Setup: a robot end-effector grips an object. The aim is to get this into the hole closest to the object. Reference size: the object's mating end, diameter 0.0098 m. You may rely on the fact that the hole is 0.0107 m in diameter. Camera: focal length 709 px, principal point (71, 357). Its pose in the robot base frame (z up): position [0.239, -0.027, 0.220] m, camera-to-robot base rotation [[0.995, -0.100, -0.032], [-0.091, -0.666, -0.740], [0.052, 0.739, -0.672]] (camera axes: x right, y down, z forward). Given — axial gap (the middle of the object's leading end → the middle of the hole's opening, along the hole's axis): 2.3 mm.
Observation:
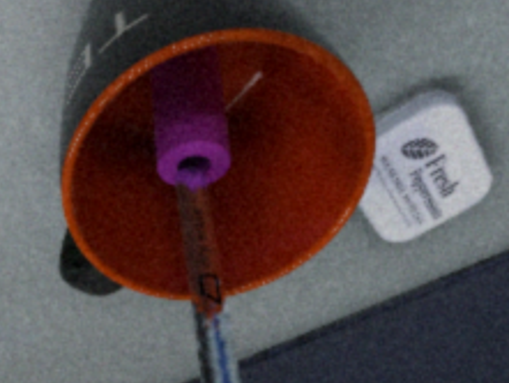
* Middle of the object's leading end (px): (189, 177)
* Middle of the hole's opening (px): (194, 166)
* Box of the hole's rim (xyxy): [177, 155, 210, 176]
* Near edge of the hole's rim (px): (193, 155)
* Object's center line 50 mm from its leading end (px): (207, 293)
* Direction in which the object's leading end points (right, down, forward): [0.00, -0.81, 0.59]
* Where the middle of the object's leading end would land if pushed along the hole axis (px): (189, 171)
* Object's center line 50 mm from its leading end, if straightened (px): (202, 317)
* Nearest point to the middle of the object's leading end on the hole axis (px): (194, 172)

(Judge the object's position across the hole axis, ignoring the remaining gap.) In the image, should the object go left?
No

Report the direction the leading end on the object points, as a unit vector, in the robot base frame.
[0.06, 0.10, -0.99]

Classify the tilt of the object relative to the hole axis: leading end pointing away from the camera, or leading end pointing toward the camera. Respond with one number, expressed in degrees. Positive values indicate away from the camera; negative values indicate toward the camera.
14.3

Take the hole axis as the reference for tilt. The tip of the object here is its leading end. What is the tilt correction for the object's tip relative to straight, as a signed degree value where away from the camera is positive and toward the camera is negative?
-14.3°

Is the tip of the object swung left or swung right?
It's swung left.

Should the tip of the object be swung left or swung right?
It should be swung right.
